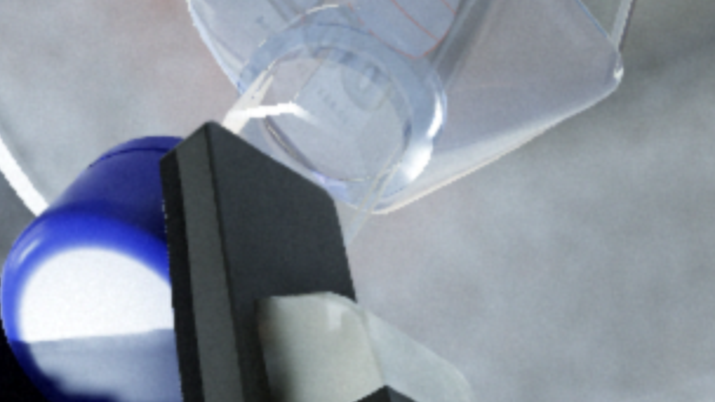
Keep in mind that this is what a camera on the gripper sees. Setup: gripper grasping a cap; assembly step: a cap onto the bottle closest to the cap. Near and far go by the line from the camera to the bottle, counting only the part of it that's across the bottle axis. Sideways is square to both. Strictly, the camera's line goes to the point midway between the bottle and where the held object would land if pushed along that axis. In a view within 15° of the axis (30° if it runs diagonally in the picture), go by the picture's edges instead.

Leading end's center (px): (178, 250)
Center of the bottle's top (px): (287, 181)
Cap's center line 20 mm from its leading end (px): (116, 328)
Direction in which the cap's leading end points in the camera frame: [0.43, -0.33, 0.84]
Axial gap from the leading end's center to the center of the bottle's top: 25.2 mm
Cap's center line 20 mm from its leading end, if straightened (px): (106, 347)
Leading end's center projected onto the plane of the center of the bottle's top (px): (250, 153)

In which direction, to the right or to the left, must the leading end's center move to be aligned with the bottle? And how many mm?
Right, 6.6 mm

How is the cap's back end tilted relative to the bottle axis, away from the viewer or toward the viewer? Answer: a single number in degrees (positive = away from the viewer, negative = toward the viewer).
-9

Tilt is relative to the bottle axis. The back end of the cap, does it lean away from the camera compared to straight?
No
